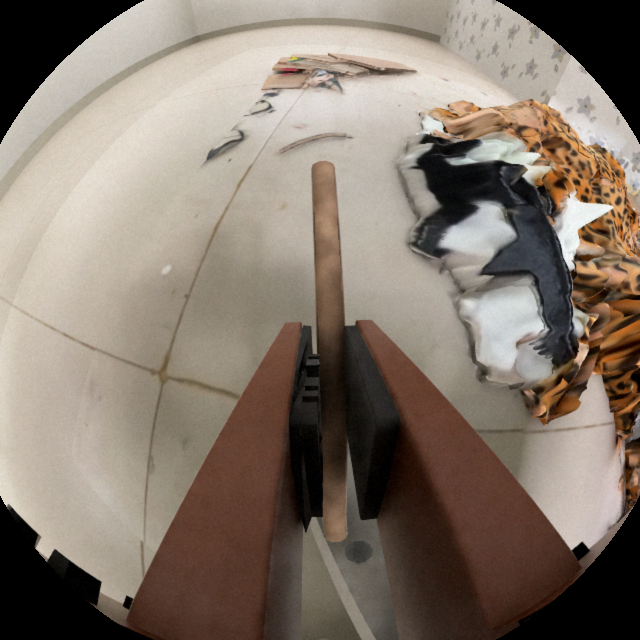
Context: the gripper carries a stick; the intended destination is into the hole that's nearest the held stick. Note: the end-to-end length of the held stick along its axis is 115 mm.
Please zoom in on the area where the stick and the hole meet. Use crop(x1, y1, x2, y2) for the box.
crop(260, 450, 400, 590)
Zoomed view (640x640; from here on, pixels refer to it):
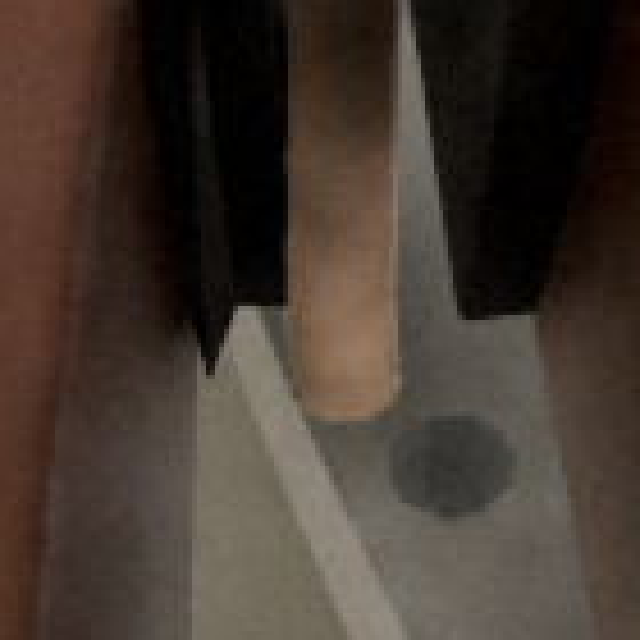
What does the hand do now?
Tilt the stick's back end 3° right and 15° to the near side, pivoting on its leading end. Shift the stick 7.7 mm right and 3.1 mm to the near side. Then guide it straight in.
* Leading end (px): [346, 388]
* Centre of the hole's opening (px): [452, 465]
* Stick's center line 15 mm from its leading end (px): [343, 230]
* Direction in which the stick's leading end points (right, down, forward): [0.04, 0.99, -0.09]
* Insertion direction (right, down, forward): [0.03, 0.98, 0.18]
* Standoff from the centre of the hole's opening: 6.3 mm
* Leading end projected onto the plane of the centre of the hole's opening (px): [346, 427]
